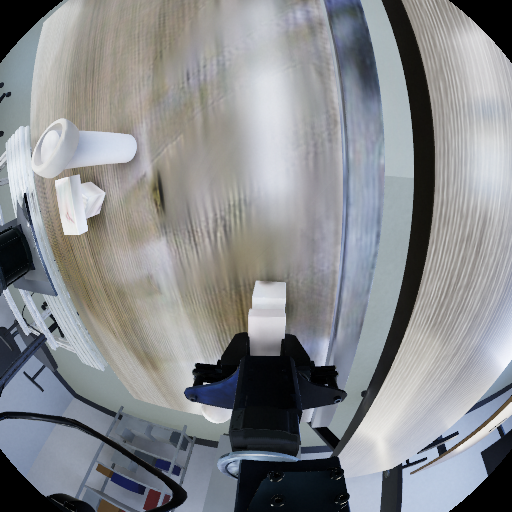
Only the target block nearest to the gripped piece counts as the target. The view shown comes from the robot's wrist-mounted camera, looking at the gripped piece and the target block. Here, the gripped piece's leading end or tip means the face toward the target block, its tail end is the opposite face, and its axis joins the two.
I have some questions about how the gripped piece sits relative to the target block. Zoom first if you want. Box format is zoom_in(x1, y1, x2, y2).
zoom_in(210, 260, 340, 390)
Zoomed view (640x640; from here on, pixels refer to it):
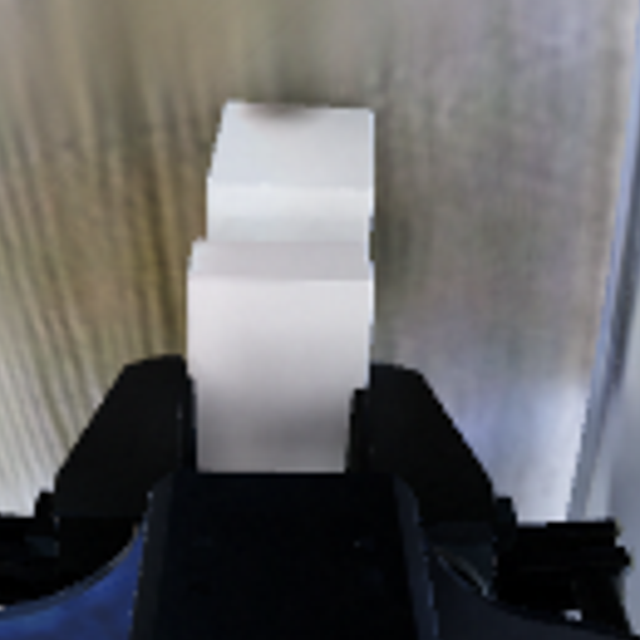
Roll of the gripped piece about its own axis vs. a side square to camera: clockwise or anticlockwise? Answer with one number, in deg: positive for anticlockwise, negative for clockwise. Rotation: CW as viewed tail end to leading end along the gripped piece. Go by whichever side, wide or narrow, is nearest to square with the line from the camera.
-2
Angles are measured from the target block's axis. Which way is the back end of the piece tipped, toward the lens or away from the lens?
Toward the lens
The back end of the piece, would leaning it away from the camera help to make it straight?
Yes
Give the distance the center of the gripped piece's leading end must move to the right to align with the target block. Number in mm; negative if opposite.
+0.1
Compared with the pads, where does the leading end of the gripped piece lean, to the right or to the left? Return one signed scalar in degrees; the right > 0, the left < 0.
0
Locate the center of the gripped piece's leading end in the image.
[275, 386]
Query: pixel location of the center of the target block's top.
[283, 313]
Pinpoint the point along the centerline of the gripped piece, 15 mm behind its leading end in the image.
[275, 434]
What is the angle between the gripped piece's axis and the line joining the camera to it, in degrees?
33°
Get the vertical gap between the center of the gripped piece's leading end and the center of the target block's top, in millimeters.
19.8 mm
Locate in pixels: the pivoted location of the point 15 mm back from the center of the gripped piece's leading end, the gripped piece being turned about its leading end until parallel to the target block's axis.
[268, 448]
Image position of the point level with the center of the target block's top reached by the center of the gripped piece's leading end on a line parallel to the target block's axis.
[283, 313]
